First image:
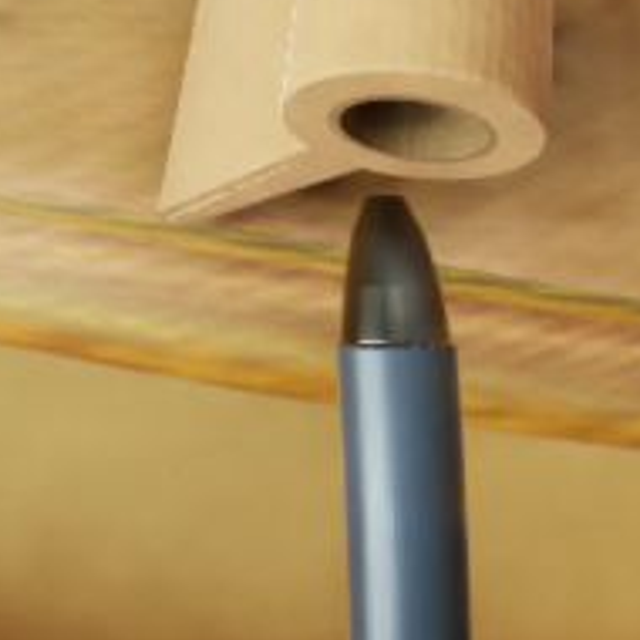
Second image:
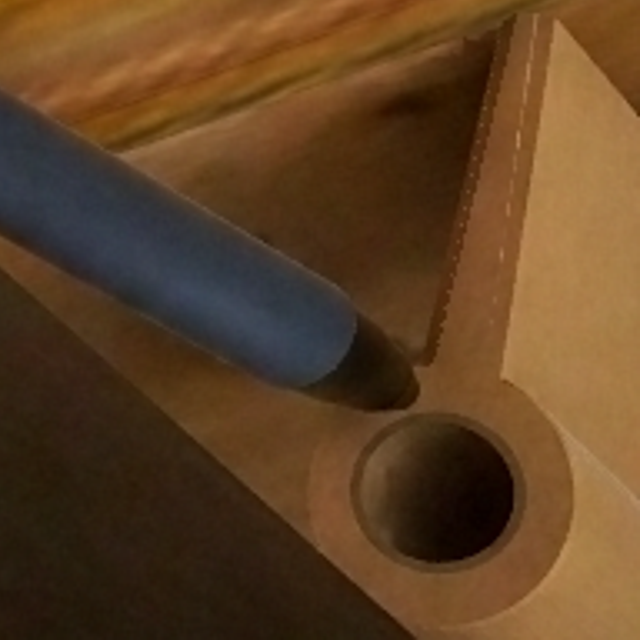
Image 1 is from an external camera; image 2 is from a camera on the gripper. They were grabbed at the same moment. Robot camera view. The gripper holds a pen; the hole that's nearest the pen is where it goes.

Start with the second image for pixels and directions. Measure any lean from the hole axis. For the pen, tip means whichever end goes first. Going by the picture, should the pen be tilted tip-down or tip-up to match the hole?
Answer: tip-up
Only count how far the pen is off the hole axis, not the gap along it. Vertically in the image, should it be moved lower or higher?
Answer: Lower
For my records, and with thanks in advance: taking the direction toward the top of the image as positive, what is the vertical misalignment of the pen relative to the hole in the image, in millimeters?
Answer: +6.8 mm
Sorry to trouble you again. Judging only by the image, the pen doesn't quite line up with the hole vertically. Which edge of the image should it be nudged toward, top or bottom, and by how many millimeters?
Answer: Bottom, 6.8 mm
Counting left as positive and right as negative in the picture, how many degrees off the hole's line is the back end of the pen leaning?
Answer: 13°
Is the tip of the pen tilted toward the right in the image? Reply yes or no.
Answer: yes
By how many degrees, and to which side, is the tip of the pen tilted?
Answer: 13° to the right
